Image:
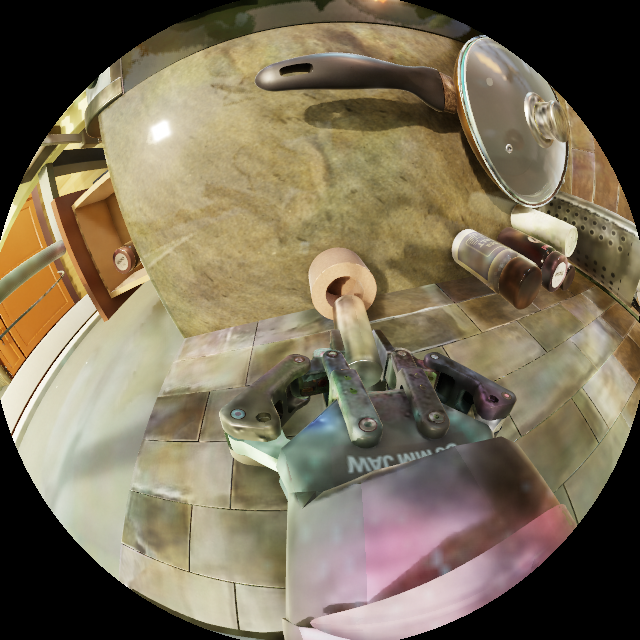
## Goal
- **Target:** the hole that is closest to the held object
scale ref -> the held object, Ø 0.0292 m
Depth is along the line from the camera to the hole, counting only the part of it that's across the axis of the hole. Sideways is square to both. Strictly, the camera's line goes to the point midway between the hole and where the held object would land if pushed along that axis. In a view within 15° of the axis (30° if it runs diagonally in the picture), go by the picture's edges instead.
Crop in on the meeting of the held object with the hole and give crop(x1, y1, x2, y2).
crop(230, 250, 390, 410)
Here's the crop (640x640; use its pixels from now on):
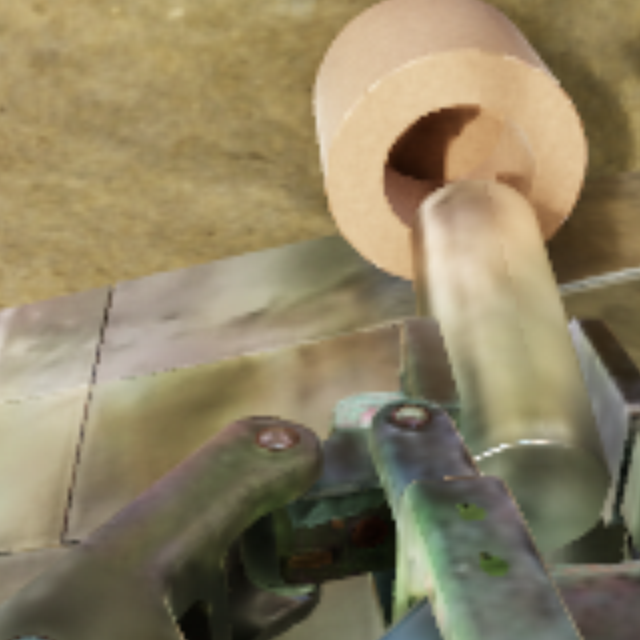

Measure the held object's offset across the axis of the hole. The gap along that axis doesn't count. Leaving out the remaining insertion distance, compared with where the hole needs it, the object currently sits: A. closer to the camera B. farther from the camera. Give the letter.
B

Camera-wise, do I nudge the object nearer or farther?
nearer
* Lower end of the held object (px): (473, 233)
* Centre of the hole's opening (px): (459, 175)
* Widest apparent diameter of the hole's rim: 155 px
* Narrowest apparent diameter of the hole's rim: 133 px
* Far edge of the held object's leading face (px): (492, 281)
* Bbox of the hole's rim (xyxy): [382, 105, 535, 240]
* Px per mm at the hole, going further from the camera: 3.9
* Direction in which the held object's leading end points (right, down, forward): [-0.01, -0.59, 0.81]
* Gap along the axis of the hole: 1.5 mm
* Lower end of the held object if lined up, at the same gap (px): (461, 179)
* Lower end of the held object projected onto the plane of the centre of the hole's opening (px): (472, 229)
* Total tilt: 5.4°
